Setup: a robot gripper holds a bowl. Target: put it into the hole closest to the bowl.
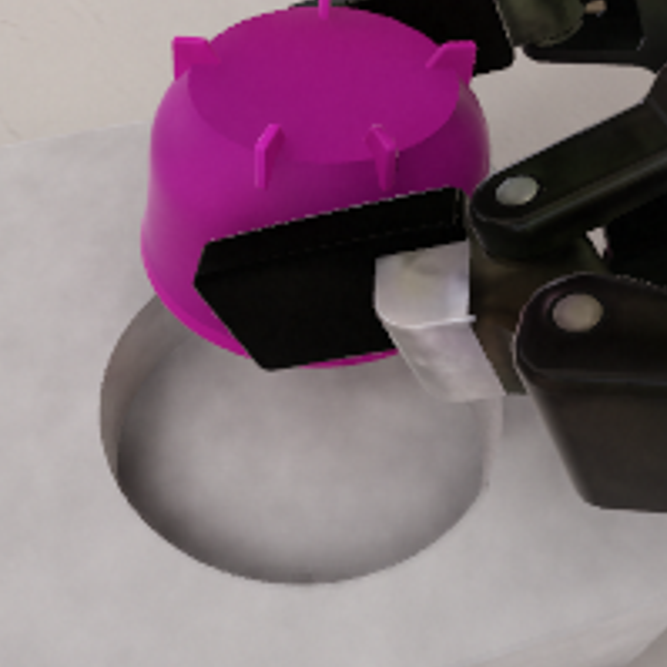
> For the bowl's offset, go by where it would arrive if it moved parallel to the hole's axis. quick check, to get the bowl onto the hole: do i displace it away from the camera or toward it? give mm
toward the camera, 29.0 mm

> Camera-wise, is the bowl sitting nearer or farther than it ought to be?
farther

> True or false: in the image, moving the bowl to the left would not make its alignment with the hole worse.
True
